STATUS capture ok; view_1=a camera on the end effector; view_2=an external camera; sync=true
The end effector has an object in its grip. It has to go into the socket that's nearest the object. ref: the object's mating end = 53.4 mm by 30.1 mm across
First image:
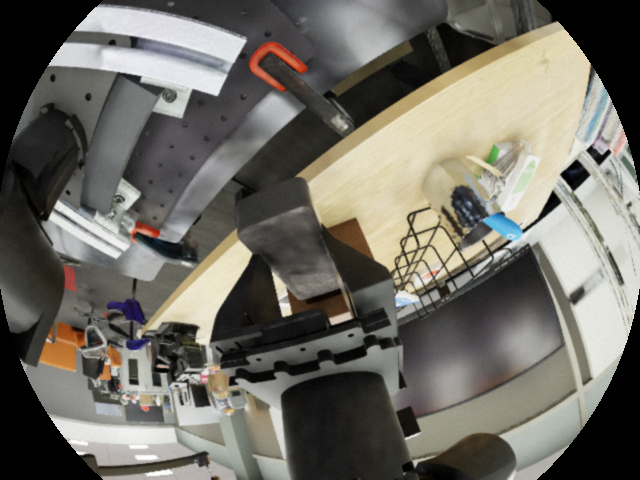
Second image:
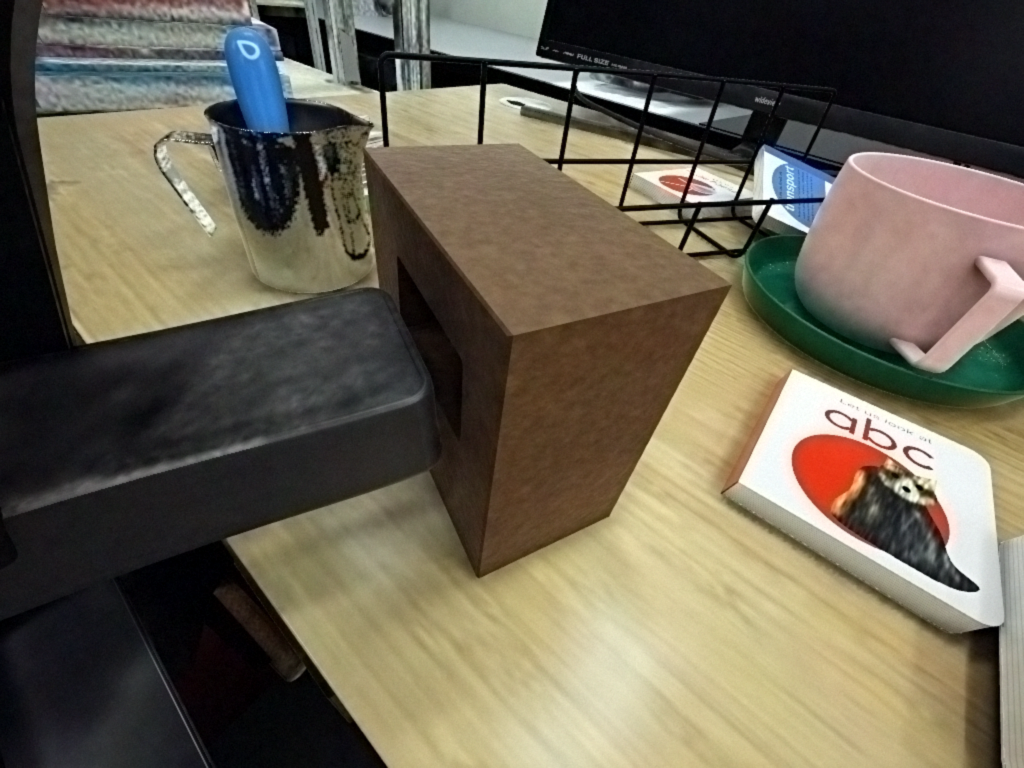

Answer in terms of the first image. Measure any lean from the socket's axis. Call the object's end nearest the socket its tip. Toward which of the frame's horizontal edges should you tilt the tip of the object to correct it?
Toward the top edge
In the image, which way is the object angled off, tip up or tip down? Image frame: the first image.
Tip down
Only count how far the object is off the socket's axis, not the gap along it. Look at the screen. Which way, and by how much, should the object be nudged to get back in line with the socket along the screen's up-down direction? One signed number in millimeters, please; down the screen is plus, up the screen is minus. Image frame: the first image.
+1.7 mm
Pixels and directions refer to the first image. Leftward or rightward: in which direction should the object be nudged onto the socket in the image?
Rightward
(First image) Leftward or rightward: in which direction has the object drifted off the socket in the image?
Leftward
